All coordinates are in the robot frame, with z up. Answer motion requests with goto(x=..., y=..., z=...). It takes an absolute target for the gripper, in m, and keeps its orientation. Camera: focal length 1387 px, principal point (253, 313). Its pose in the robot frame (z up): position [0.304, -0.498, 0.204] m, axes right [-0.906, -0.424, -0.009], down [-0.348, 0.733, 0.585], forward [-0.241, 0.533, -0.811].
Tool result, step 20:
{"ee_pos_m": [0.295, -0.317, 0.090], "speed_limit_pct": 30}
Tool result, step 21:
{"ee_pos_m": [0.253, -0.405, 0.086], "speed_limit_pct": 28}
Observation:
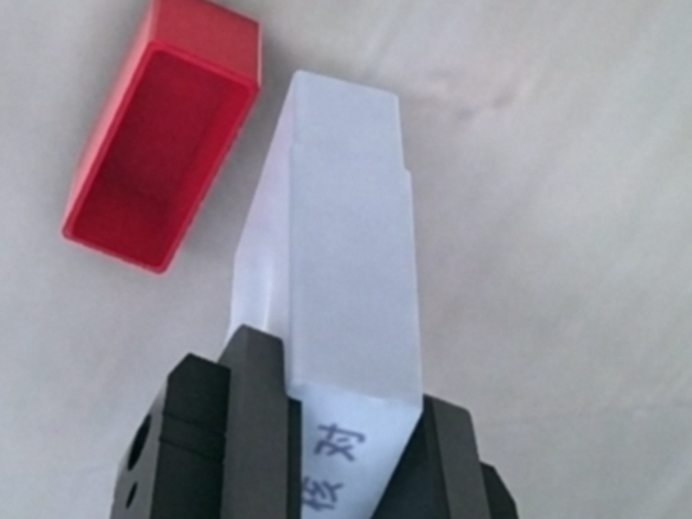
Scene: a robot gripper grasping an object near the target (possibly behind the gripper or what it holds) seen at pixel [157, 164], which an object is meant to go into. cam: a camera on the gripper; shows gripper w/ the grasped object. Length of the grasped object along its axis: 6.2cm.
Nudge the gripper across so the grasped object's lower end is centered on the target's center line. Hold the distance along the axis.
goto(x=0.273, y=-0.394, z=0.086)

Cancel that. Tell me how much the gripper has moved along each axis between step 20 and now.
[-0.042, -0.088, -0.004]
